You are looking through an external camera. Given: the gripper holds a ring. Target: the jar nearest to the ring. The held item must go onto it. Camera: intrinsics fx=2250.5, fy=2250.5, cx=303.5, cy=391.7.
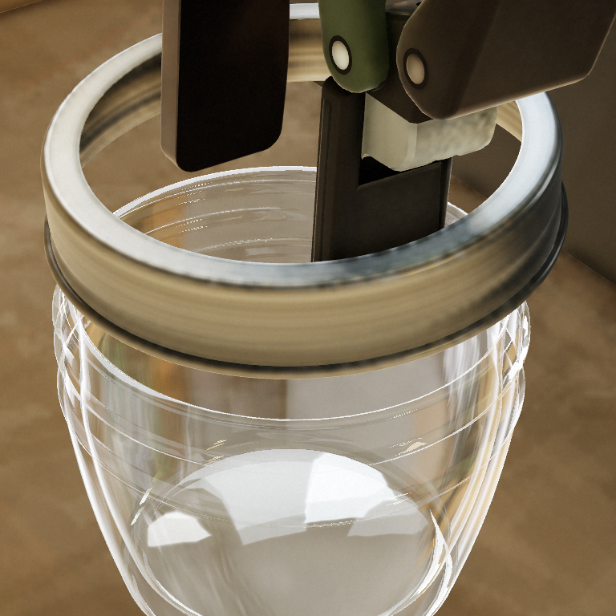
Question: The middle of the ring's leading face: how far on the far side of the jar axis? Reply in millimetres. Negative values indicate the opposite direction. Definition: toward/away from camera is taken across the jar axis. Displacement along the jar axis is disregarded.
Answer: -10.7

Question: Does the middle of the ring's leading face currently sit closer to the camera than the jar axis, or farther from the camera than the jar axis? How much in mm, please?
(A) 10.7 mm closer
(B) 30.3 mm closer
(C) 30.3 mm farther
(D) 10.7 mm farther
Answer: A

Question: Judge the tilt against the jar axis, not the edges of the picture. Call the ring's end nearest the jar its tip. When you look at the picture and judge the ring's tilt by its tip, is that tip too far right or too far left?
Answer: The tip is too far right.

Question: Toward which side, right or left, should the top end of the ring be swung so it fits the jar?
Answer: right

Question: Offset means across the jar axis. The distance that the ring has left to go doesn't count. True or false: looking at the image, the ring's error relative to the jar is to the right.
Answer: True

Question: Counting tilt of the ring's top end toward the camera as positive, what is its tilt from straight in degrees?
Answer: 2.7°

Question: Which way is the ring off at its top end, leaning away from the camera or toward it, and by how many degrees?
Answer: Toward the camera, 2.7°
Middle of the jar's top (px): (292, 285)
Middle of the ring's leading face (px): (305, 216)
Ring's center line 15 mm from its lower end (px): (300, 141)
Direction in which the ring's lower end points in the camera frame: [0.05, 0.77, 0.64]
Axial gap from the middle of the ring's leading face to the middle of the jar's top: 21.4 mm
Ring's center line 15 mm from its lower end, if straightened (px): (306, 139)
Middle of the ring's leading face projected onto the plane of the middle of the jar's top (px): (303, 320)
